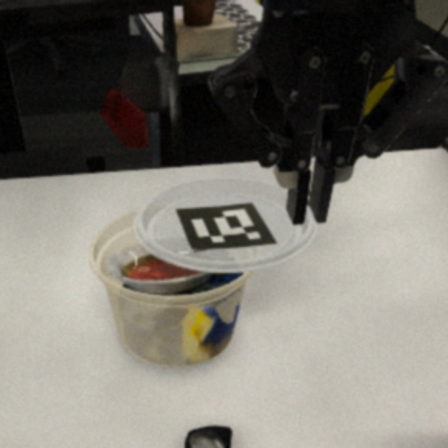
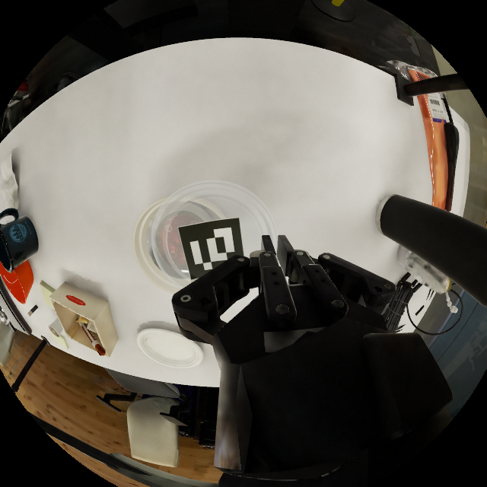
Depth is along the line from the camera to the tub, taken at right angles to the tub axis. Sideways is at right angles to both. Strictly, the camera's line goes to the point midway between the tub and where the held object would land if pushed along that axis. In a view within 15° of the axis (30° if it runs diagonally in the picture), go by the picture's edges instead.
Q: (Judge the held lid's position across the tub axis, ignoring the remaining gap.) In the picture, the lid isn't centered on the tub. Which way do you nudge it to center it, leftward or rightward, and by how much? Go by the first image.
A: Leftward, 32 mm
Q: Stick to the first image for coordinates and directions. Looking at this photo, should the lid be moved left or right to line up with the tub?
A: It should be moved left.
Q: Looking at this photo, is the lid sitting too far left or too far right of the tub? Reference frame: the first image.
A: It's sitting too far right.
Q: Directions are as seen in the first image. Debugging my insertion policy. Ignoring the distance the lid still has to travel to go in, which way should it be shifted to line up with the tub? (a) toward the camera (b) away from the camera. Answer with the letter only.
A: a
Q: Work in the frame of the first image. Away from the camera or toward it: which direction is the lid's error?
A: Away from the camera.
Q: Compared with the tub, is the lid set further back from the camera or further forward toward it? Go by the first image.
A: Further back
